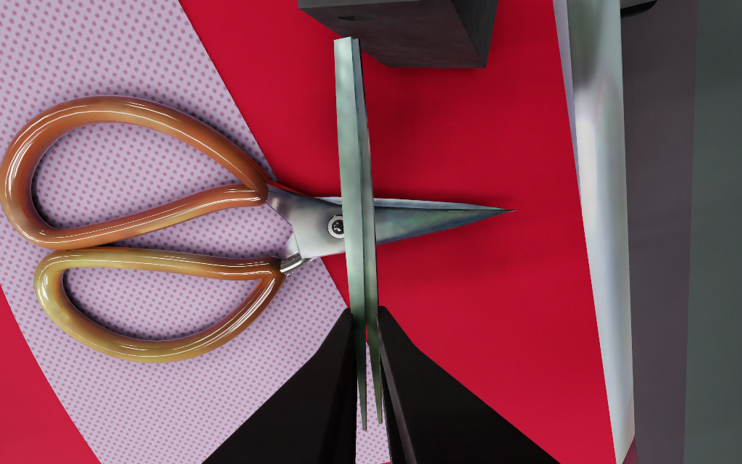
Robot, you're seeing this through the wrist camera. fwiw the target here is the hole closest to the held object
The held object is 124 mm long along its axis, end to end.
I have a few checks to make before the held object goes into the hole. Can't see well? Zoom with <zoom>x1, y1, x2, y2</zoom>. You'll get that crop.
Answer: <zoom>270, 0, 470, 200</zoom>
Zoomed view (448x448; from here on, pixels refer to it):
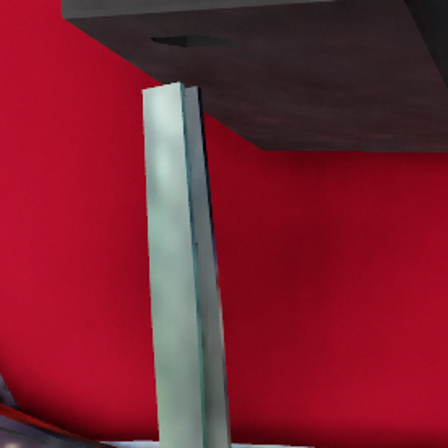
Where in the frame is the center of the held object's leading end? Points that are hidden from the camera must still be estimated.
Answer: (171, 86)
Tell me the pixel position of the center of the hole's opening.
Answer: (194, 41)
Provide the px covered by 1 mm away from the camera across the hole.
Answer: 3.1
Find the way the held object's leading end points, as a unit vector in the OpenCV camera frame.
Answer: [-0.06, -0.97, -0.24]
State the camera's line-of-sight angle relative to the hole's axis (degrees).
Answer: 73
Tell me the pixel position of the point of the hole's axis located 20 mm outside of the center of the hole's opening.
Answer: (178, 225)
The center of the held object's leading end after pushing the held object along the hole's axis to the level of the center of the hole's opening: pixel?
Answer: (175, 37)
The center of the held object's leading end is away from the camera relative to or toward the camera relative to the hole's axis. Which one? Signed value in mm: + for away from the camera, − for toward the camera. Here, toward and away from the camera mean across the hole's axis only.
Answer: 0
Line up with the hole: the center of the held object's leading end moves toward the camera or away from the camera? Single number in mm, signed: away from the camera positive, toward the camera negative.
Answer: 0
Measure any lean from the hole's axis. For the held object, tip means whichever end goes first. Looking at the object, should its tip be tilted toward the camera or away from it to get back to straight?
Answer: toward
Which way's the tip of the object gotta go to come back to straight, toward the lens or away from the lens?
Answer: Toward
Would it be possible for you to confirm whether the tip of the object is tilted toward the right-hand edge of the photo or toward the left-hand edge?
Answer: It is tilted toward the left-hand edge.
